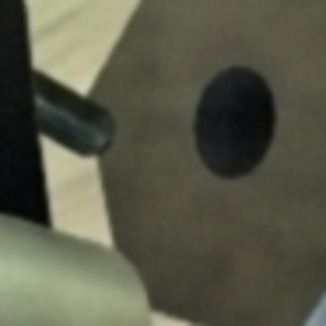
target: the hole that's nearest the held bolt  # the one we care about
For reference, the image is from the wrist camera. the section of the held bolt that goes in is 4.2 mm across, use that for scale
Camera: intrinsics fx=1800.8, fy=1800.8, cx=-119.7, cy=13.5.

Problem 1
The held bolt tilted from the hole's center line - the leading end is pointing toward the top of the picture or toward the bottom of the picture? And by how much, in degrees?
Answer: Down, 18°
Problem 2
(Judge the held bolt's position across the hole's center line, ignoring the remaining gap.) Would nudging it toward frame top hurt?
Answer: No
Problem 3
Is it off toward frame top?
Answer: No
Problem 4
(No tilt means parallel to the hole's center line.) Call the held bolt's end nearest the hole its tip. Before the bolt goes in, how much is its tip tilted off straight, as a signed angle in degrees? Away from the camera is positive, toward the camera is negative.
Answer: -12°
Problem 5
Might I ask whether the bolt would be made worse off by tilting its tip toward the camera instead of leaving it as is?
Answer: Yes
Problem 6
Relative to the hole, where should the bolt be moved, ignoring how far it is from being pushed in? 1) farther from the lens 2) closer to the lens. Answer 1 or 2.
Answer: 2
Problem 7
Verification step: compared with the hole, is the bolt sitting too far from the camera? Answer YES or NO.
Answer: YES
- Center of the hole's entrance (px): (233, 122)
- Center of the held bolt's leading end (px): (104, 138)
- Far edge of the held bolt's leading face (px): (91, 137)
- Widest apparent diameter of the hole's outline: 114 px
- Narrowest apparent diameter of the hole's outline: 80 px
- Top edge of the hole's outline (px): (242, 65)
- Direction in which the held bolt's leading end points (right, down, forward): [0.83, 0.46, 0.32]
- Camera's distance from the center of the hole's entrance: 15.0 cm
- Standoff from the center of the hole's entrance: 11.4 mm
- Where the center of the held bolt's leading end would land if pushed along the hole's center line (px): (209, 154)
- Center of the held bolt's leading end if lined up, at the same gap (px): (127, 104)
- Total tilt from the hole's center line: 22°
